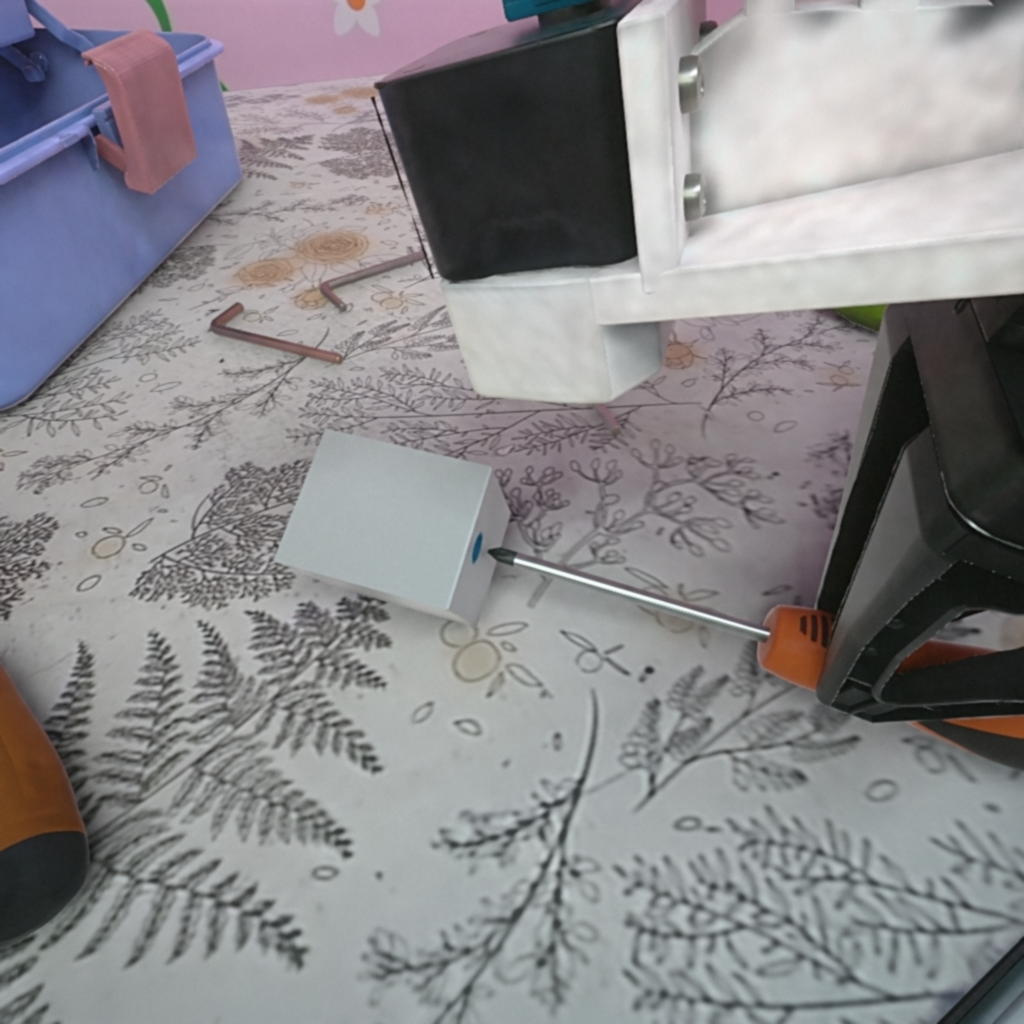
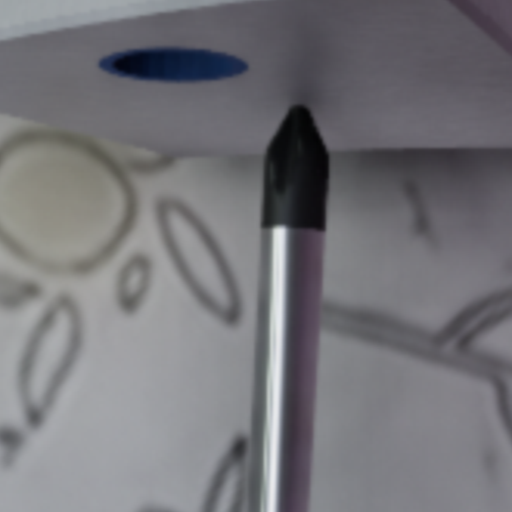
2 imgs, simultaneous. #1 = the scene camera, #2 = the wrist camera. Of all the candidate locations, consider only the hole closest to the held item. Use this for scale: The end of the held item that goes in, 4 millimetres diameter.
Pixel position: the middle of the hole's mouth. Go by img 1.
(477, 547)
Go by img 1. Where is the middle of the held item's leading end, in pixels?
(487, 550)
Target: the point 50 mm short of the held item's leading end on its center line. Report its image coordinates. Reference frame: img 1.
(677, 608)
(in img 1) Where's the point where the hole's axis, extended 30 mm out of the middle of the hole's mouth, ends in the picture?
(598, 579)
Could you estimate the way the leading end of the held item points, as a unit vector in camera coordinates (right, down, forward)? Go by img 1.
[-0.95, -0.28, 0.17]
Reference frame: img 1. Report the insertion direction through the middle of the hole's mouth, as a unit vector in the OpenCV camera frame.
[-0.95, -0.23, 0.19]
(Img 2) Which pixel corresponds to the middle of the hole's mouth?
(173, 65)
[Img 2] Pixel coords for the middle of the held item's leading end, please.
(299, 107)
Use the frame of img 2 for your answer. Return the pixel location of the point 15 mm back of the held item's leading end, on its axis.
(286, 346)
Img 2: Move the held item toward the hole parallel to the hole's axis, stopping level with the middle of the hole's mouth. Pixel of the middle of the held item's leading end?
(299, 102)
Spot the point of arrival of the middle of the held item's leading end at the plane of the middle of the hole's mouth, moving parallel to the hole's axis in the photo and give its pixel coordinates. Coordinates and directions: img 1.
(486, 550)
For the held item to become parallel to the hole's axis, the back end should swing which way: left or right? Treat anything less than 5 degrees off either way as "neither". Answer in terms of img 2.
neither
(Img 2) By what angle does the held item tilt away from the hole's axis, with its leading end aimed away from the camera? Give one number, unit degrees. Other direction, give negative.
-2
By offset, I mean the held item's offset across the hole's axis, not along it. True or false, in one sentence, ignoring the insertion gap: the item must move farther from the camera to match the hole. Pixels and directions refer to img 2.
False, it must not move farther from the camera.
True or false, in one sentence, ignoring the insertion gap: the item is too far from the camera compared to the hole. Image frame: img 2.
True, it is too far from the camera.
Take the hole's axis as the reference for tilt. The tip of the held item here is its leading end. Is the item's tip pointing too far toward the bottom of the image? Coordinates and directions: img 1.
No
